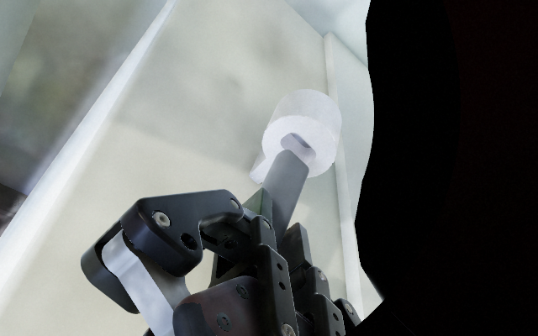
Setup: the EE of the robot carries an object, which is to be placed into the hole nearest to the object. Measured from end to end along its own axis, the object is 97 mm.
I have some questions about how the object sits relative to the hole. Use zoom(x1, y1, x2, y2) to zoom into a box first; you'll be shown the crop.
zoom(240, 100, 360, 220)
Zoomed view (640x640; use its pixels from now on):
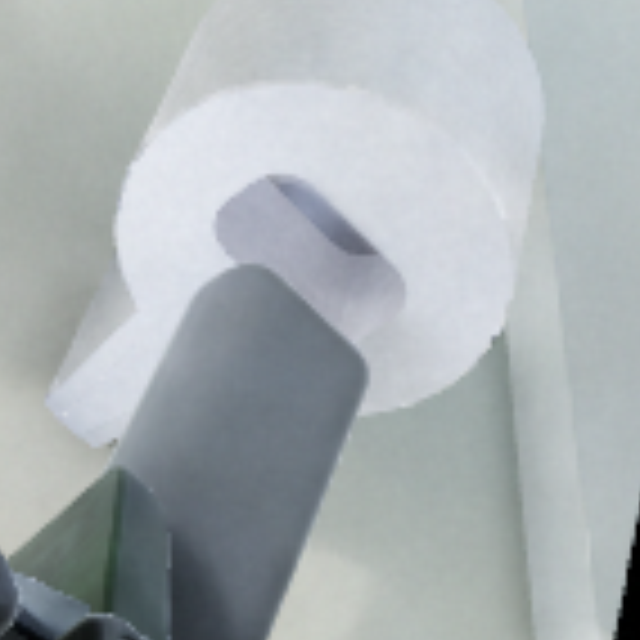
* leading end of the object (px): [290, 319]
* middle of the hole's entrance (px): [310, 260]
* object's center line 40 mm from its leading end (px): [183, 558]
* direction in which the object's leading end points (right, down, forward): [0.34, -0.68, 0.65]
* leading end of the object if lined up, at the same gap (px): [293, 309]
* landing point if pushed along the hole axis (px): [307, 269]
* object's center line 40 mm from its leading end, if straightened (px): [221, 531]
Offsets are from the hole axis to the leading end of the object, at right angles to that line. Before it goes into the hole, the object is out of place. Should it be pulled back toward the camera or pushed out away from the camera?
Pulled back
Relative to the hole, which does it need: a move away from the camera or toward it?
toward
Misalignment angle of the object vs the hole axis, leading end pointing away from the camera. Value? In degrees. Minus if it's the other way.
-9
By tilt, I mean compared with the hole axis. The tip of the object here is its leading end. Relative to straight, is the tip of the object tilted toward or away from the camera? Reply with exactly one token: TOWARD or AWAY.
TOWARD
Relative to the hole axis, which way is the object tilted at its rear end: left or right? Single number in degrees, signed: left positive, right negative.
4
